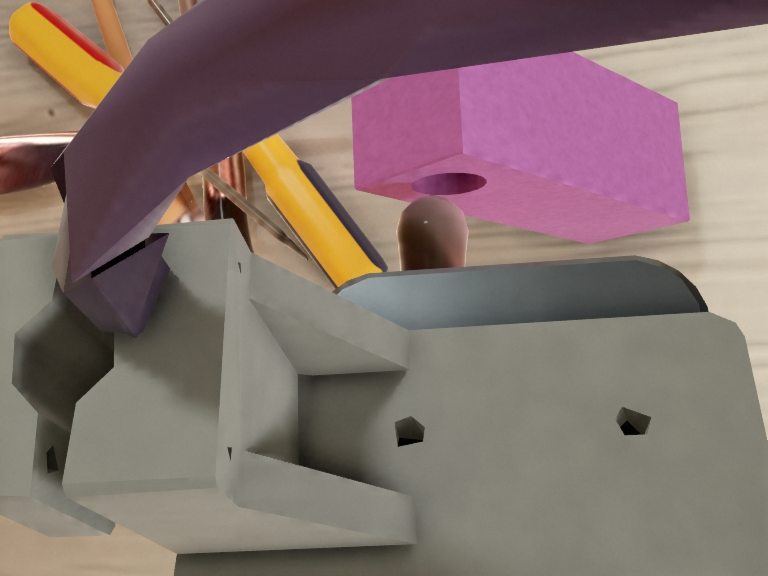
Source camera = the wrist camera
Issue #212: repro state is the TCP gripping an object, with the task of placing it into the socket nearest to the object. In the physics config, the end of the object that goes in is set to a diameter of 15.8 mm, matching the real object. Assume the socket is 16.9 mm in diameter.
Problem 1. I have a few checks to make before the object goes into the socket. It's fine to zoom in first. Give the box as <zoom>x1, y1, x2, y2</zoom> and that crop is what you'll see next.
<zoom>280, 50, 510, 280</zoom>
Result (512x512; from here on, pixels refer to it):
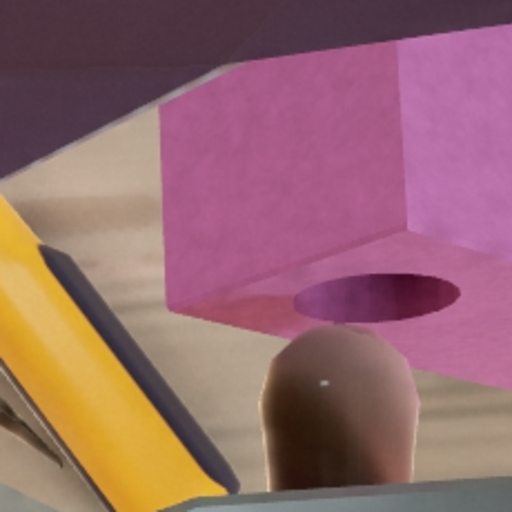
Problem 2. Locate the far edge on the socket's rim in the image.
[376, 322]
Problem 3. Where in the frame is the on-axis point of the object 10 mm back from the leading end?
[341, 422]
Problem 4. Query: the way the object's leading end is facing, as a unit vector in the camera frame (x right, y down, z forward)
[-0.04, -0.95, 0.30]
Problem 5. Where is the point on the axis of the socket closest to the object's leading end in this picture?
[377, 326]
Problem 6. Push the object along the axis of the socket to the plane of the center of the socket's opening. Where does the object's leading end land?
[334, 302]
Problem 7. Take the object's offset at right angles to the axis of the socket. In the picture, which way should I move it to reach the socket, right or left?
right
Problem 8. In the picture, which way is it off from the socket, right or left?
left
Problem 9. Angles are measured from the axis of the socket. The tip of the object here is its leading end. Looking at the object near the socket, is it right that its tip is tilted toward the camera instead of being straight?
No
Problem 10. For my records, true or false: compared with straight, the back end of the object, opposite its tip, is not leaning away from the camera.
True
